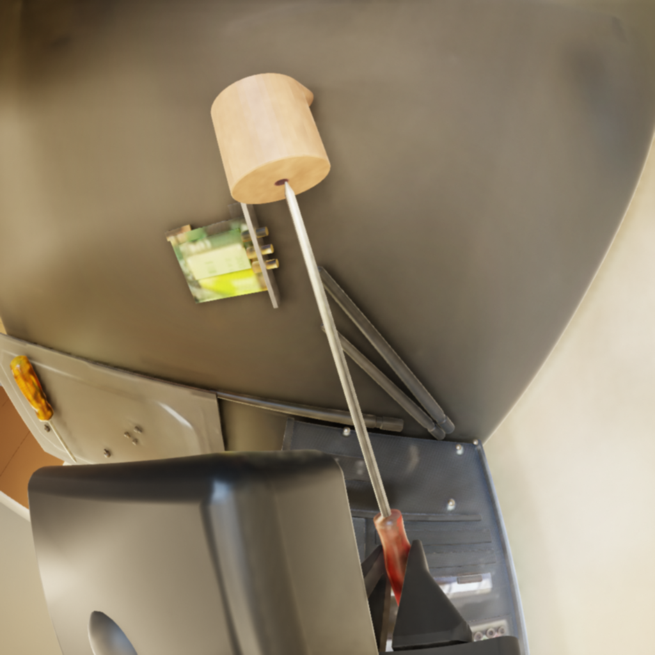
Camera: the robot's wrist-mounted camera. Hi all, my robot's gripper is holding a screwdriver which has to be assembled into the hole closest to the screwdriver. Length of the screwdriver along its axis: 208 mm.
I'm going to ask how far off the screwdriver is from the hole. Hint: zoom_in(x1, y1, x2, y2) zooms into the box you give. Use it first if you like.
zoom_in(250, 140, 350, 240)
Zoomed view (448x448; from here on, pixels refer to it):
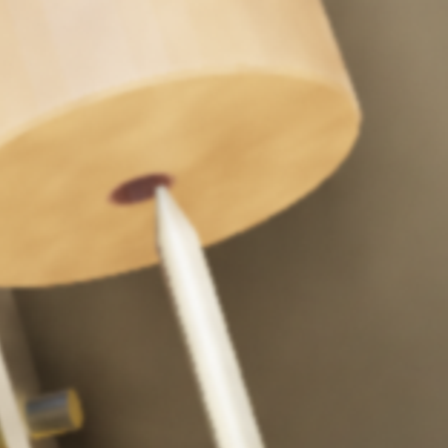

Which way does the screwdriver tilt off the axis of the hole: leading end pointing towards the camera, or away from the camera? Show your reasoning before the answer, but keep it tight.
If it were straight, the screwdriver would be seen about 67° from end-on
It's seen about 61° from end-on
Its back end leans 67 - 61 = 6° towards the camera, so its leading end points away from the camera
Answer: away

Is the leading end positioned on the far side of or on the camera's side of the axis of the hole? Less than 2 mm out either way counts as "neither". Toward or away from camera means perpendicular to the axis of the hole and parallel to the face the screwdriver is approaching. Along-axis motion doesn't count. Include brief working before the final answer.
Leading end at [160, 188], hole at [141, 189]
Gap along the axis ≈ 0.5 mm
Pushed straight in, it lands at [158, 184]
Its miss has a component of 0.2 px away from the camera
Scale that way ≈ 4.0 px/mm
Offset = 0.2 / 4.0 = 0.0 mm
Answer: neither
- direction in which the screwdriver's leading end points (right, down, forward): [-0.29, -0.96, 0.05]
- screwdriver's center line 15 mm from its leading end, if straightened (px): [204, 330]
